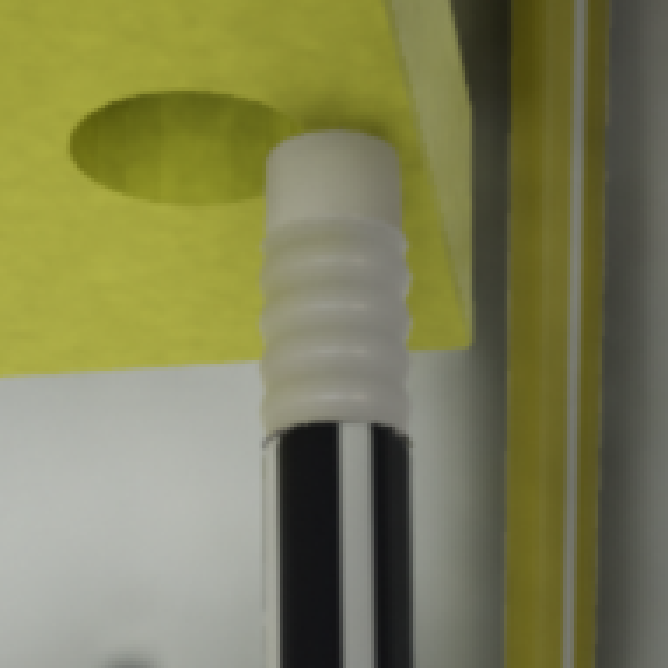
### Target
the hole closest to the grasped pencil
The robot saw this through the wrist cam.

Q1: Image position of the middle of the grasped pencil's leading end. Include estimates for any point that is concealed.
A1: [332, 150]
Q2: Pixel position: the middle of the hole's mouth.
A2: [190, 151]
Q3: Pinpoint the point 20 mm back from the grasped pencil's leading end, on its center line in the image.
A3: [338, 541]
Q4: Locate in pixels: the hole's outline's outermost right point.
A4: [312, 152]
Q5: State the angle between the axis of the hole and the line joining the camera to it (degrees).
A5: 63 deg
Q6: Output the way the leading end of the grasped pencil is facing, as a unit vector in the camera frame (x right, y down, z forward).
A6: [-0.01, -0.99, 0.15]
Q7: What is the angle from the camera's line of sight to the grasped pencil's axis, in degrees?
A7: 64 deg
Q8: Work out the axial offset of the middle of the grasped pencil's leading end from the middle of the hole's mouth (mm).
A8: 0.3 mm
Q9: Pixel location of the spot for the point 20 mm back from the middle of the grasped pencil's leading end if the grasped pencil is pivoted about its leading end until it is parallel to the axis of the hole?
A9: [331, 541]
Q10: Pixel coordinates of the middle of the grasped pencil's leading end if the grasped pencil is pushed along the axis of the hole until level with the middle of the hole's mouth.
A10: [332, 144]
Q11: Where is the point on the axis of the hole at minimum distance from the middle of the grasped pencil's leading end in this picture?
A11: [190, 156]
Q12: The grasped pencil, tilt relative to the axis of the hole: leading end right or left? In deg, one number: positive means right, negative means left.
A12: -1
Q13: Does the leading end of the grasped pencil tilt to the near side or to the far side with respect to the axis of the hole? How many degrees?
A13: 0 deg
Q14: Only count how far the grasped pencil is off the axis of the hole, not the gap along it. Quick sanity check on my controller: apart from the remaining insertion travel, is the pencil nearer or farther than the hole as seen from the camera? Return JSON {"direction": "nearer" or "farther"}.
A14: {"direction": "nearer"}
